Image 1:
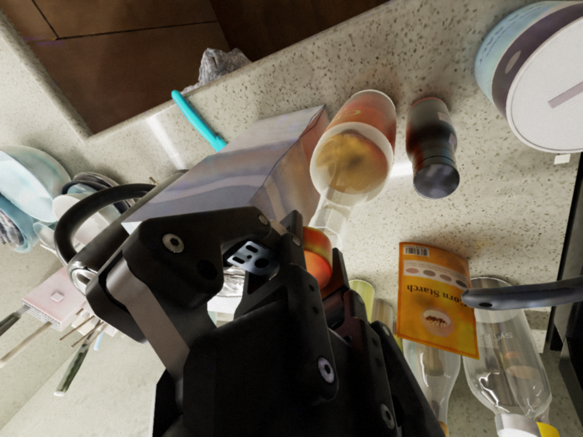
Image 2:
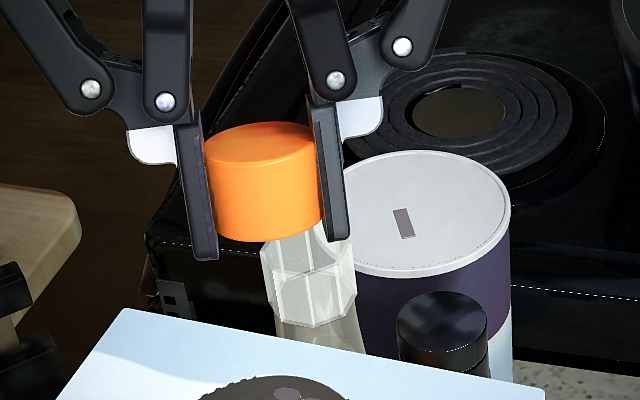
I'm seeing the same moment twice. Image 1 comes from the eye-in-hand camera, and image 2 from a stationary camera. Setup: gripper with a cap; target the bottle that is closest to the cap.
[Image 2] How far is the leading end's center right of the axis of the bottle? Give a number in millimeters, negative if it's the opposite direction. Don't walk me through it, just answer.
-8.5
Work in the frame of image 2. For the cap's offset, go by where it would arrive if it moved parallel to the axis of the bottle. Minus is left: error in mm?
-8.5 mm
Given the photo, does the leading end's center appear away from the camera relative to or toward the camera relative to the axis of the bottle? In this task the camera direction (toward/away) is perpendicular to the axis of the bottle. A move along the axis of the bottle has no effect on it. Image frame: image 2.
Toward
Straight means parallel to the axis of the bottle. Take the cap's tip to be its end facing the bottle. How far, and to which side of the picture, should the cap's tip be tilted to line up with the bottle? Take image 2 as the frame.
1.7° to the right
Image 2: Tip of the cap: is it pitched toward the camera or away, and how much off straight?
Toward, 13.2°
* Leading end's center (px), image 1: [306, 247]
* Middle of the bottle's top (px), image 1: [323, 241]
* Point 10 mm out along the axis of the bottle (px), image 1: [319, 251]
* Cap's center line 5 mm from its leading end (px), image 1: [305, 252]
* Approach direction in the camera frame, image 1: [0.32, -0.60, 0.74]
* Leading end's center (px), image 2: [269, 218]
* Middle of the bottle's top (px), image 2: [305, 247]
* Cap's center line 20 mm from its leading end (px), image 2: [259, 150]
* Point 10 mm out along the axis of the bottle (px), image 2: [300, 219]
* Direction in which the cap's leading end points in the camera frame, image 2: [0.11, 0.91, 0.39]
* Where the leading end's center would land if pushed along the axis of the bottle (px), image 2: [275, 256]
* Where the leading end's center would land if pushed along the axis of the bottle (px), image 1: [312, 233]
